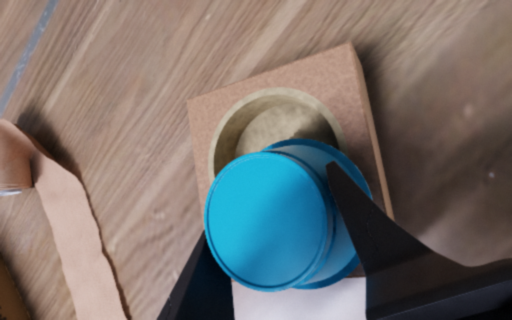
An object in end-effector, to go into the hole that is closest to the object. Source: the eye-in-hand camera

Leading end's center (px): (296, 211)
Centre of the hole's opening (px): (270, 162)
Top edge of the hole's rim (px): (265, 95)
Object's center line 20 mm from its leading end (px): (281, 215)
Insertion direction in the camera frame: [0.44, 0.05, 0.90]
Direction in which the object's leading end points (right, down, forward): [0.47, 0.07, 0.88]
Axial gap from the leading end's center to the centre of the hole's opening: 9 mm
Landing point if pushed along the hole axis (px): (302, 210)
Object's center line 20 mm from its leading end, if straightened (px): (282, 216)
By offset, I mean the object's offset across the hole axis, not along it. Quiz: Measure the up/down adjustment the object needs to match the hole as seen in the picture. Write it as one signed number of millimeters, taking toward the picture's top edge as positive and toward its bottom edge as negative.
+28 mm
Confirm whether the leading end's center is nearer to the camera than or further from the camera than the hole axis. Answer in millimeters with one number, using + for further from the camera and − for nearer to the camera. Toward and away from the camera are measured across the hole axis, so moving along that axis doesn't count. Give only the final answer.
-16
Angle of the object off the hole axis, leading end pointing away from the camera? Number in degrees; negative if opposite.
-1
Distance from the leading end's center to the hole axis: 32 mm
